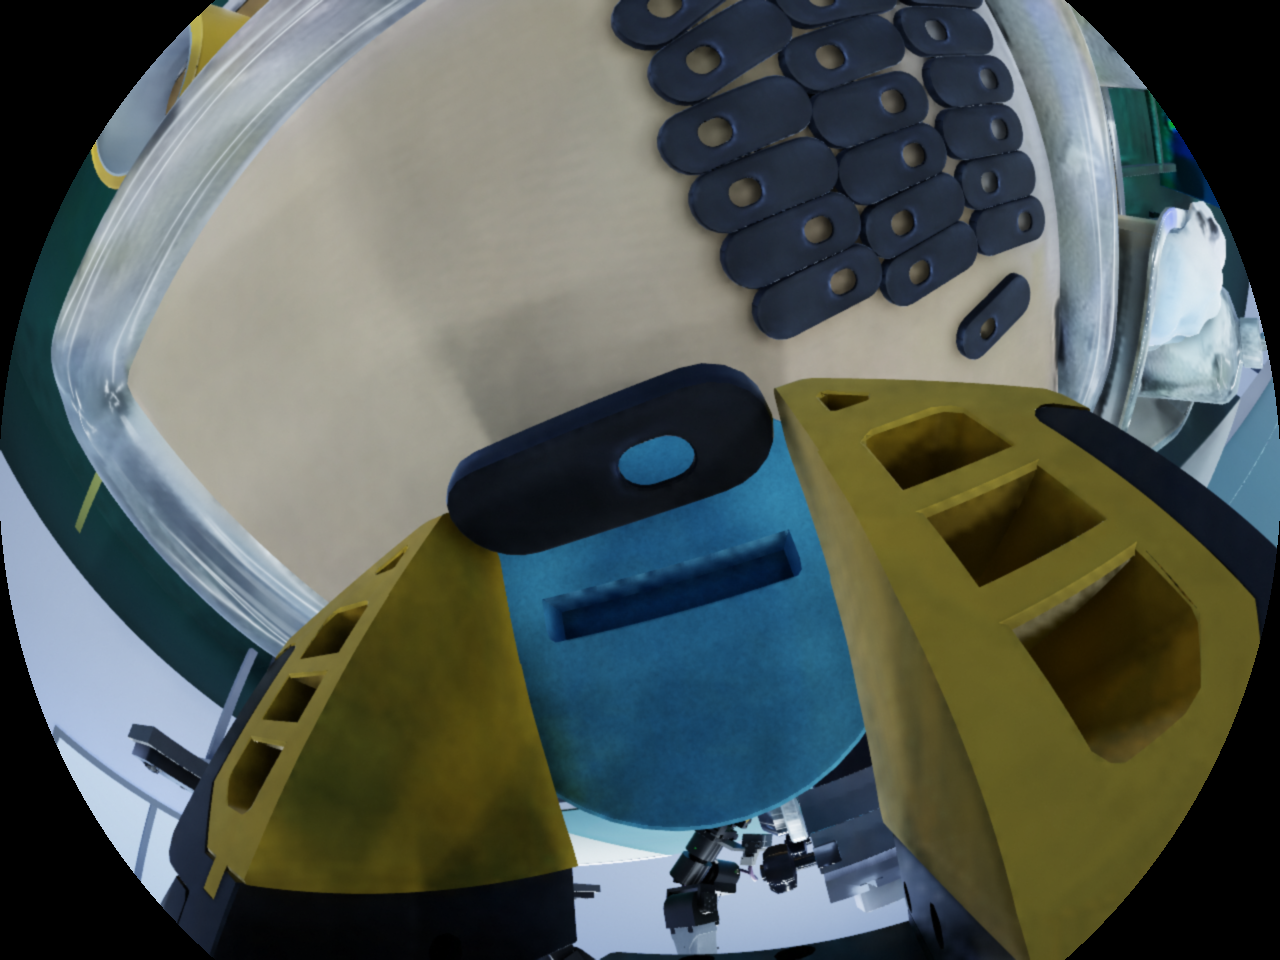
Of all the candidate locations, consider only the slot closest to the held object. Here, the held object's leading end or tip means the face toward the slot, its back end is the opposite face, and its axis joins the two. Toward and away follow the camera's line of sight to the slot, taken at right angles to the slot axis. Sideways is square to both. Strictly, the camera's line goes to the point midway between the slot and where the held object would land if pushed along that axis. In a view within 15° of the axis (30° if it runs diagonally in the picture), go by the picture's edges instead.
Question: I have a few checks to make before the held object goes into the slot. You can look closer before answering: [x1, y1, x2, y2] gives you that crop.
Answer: [320, 230, 870, 780]
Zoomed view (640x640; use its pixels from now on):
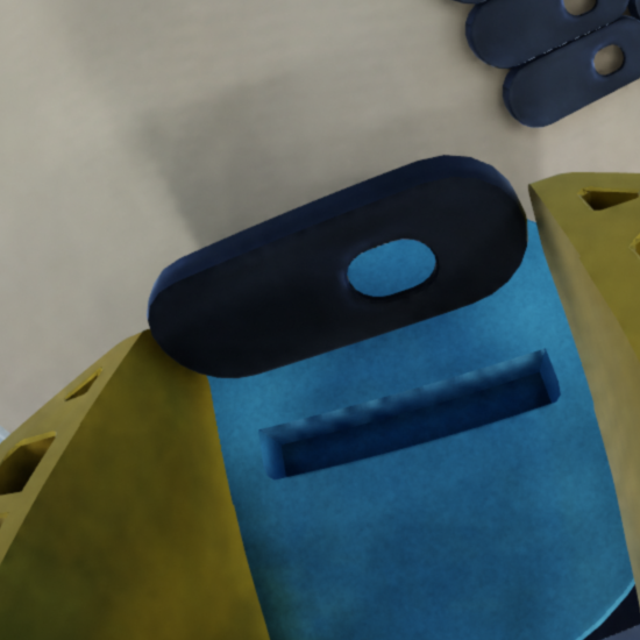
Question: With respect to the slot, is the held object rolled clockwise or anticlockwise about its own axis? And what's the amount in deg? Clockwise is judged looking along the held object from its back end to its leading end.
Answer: 3 deg clockwise
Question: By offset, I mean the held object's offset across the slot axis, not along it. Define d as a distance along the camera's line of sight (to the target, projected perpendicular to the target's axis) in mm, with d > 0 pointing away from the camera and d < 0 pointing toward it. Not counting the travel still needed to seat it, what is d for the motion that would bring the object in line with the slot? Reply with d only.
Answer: -5
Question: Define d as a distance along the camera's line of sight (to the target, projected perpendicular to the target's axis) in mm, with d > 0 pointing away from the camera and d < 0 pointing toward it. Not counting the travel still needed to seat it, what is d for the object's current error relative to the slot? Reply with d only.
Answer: 5
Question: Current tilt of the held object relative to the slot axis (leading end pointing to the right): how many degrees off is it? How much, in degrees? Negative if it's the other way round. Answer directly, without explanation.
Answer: +4
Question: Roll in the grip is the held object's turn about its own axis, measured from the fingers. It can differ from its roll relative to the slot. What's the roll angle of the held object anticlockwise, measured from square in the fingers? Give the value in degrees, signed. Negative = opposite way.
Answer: +1
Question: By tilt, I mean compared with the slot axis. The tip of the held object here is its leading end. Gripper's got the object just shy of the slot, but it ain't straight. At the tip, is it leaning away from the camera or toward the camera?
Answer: Toward
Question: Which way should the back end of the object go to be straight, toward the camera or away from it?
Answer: Toward the camera, by 17°.
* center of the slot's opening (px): [406, 418]
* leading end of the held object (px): [358, 334]
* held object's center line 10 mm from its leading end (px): [326, 283]
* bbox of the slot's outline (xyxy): [258, 348, 565, 481]
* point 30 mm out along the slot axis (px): [372, 352]
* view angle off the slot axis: 18 deg
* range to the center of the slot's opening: 9.2 cm
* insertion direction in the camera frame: [0.20, 0.50, 0.84]
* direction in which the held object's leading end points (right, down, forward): [0.37, 0.67, 0.65]
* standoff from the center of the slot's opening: 28 mm
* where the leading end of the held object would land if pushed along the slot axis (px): [393, 399]
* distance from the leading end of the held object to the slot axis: 5 mm
